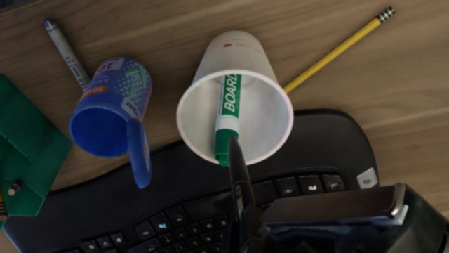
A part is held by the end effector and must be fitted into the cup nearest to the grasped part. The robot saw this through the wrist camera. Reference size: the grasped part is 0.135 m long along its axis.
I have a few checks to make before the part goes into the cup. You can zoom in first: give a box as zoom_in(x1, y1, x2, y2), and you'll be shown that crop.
zoom_in(120, 10, 330, 220)
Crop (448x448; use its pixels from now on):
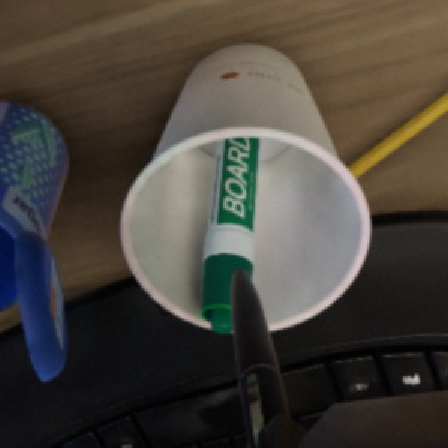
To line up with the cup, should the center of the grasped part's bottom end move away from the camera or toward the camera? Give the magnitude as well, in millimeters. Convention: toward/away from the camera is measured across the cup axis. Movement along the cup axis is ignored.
away, 5.9 mm
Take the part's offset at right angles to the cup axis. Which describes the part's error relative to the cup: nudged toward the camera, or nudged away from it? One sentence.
It's nudged toward the camera.
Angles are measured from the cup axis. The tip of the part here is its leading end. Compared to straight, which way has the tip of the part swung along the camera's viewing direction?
Away from the camera
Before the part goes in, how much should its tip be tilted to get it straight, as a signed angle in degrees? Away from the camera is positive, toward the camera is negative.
-16°
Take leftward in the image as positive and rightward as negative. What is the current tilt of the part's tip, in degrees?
4°
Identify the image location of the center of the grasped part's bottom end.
(240, 275)
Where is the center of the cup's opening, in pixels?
(245, 240)
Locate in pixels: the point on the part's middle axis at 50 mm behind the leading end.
(253, 345)
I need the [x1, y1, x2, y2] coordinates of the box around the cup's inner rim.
[128, 138, 359, 327]
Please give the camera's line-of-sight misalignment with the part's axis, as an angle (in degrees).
23 deg
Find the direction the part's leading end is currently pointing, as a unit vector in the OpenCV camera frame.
[-0.05, -0.35, 0.94]
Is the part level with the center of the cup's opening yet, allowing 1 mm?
no
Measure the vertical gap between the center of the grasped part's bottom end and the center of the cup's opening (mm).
27.7 mm
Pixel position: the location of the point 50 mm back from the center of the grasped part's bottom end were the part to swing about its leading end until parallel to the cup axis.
(240, 387)
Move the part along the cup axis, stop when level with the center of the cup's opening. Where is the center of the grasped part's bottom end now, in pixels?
(240, 226)
